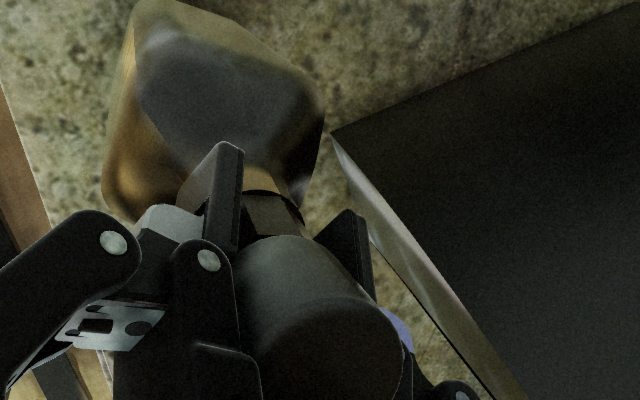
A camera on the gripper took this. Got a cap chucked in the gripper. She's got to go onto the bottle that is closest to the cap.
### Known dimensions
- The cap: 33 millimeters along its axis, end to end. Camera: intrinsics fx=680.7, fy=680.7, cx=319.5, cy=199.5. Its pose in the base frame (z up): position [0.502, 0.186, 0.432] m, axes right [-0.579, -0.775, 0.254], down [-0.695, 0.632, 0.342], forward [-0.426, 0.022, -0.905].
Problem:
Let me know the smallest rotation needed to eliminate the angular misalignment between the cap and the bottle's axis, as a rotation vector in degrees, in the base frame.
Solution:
[-4, 1, 0]

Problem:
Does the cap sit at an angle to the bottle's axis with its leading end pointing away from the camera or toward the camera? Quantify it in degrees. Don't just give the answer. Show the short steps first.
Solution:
Leading end at (277, 298)
30 mm back along its center line: (321, 372)
If it were straight, that would be at (310, 377)
The difference has a component of 0.2 px toward the camera
At about 4.55 px/mm, that's 0.2 / 4.55 = 0.0 mm
Its tail end leans asin(0.0 / 30) = 0° that way
=> 0 deg

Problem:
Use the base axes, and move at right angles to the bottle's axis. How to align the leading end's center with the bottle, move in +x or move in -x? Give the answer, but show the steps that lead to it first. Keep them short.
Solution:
Move right ≈ 0.5 mm, along [-0.31, -0.95, 0.00]
Move away from the camera ≈ -2.5 mm, along [-0.95, 0.31, 0.00]
x: 0.5 × -0.31 + -2.5 × -0.95 = 2.2 mm
=> +x

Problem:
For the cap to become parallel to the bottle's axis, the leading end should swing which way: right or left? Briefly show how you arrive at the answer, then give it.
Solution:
Leading end at (277, 298)
30 mm back along its center line: (321, 372)
If it were straight, that would be at (310, 377)
The difference has a component of 12.2 px right
At about 5.62 px/mm, that's 12.2 / 5.62 = 2.2 mm
Its tail end leans asin(2.2 / 30) = 4° that way, so its leading end points left
=> Right

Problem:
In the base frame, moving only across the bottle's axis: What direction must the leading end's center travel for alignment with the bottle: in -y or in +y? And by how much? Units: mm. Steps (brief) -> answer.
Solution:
Move right ≈ 0.5 mm, along [-0.31, -0.95, 0.00]
Move away from the camera ≈ -2.5 mm, along [-0.95, 0.31, 0.00]
y: 0.5 × -0.95 + -2.5 × 0.31 = -1.2 mm
=> -y, 1.2 mm

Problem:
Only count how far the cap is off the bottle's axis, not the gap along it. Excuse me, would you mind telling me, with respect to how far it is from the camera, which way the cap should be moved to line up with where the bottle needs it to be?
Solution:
Nearer the camera

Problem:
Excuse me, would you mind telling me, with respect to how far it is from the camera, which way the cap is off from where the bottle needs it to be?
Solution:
Too far from the camera

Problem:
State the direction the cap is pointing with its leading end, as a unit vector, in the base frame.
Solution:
[0.02, 0.07, -1.00]

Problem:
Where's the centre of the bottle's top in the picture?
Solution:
(273, 284)

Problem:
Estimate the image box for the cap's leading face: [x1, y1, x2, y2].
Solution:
[207, 232, 343, 360]

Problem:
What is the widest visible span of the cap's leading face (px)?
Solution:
142 px

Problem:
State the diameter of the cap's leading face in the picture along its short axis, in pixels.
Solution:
121 px

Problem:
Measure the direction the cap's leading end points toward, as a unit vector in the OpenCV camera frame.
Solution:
[-0.32, -0.31, 0.89]

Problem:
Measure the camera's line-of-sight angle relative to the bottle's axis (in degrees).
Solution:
29 deg

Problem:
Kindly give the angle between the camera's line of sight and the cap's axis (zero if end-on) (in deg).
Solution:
31 deg

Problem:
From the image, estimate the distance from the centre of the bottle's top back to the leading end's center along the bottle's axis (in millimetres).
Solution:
1.9 mm

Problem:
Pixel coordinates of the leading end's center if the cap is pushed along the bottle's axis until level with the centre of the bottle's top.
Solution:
(275, 294)

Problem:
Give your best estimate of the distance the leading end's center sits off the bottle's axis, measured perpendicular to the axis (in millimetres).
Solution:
2.5 mm
